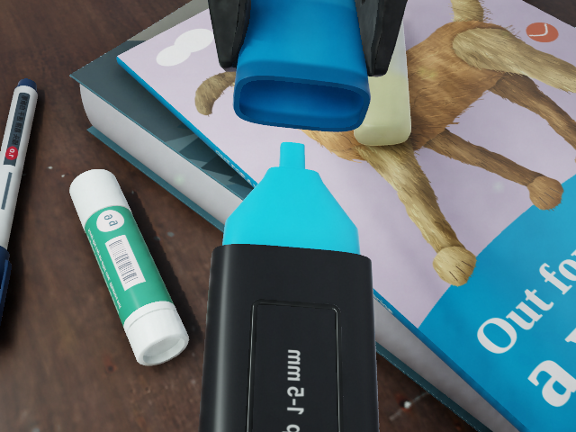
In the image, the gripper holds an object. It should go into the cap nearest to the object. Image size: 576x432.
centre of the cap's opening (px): [301, 105]
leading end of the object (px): [292, 142]
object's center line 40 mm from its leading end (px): [289, 347]
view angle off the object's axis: 55 degrees
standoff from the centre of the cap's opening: 9.3 mm
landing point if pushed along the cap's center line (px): [292, 107]
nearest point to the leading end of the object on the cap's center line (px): [301, 139]

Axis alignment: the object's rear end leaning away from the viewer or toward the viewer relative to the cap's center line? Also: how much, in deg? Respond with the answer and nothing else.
away, 8 degrees

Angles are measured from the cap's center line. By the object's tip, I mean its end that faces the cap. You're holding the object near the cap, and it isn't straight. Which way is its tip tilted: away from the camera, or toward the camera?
toward

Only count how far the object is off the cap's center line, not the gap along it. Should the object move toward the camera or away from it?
toward

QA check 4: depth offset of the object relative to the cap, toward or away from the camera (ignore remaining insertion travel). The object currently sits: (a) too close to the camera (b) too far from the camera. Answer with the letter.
b
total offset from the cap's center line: 1.9 mm
